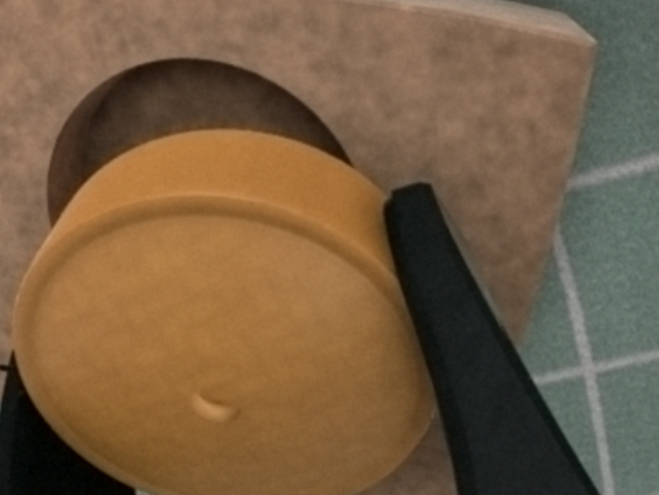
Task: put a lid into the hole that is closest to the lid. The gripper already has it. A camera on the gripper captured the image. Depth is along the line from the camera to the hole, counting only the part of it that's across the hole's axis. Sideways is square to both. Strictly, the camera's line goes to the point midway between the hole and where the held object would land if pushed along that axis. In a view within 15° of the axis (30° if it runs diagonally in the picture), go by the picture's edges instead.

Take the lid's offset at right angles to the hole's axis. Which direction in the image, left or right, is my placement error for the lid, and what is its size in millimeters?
Right, 13 mm

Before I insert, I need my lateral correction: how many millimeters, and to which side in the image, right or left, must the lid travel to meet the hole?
13 mm, left

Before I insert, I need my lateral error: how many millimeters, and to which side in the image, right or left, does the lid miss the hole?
13 mm, right

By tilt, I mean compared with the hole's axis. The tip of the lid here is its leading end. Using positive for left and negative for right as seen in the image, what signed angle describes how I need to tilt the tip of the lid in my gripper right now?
-12°

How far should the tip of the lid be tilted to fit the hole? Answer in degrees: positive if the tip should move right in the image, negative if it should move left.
+12°
